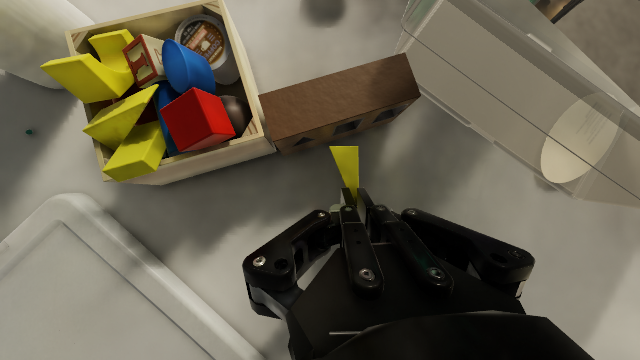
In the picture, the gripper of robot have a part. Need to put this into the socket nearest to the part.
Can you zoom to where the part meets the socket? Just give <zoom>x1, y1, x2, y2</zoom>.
<zoom>300, 100, 420, 220</zoom>
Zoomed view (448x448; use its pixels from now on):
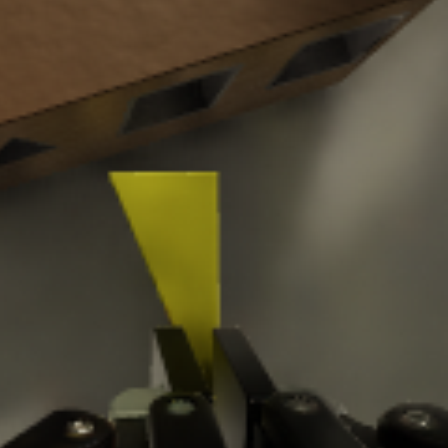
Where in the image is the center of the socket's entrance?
[175, 103]
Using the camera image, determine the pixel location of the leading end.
[164, 181]
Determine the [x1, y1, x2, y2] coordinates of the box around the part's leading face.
[108, 170, 217, 190]
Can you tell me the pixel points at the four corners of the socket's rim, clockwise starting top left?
[136, 98], [237, 66], [209, 107], [122, 134]
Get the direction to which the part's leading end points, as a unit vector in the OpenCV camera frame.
[0.00, -1.00, 0.00]
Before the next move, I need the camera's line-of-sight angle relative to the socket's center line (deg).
75°
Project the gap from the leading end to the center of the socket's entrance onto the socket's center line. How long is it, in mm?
21 mm
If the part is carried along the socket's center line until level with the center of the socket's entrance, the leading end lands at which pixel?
[137, 105]
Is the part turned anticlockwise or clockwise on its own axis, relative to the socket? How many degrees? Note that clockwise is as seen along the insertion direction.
anticlockwise, 12°
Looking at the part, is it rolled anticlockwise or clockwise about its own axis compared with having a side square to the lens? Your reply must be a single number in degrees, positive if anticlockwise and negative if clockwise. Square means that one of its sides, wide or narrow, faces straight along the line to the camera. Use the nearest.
+1
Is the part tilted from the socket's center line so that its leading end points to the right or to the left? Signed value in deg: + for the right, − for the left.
+19
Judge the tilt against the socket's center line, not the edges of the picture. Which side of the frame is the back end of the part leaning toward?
Left
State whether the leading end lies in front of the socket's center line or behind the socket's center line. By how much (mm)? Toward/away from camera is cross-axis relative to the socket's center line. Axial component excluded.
Hard to tell from this view: probably between 26 mm in front and 9 mm in front. I'd look again from closer, or from another side.
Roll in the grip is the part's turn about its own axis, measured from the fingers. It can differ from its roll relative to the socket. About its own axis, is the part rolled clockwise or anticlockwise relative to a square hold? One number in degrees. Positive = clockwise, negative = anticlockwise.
-8
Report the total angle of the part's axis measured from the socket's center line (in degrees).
19°
